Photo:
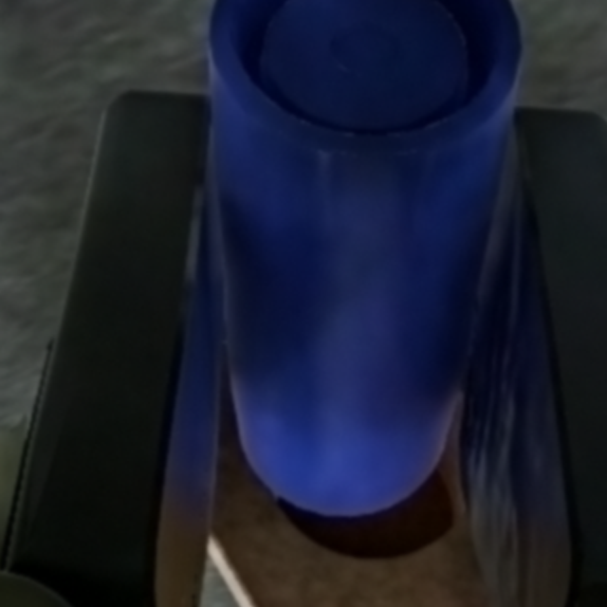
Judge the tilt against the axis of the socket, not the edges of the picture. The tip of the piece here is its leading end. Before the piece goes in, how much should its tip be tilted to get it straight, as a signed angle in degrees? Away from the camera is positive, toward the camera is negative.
+10°
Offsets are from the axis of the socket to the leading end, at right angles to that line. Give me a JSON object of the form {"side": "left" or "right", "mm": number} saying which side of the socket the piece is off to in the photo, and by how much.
{"side": "left", "mm": 3}
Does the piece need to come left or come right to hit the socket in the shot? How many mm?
Right, 3 mm
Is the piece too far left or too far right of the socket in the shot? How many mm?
Left, 3 mm
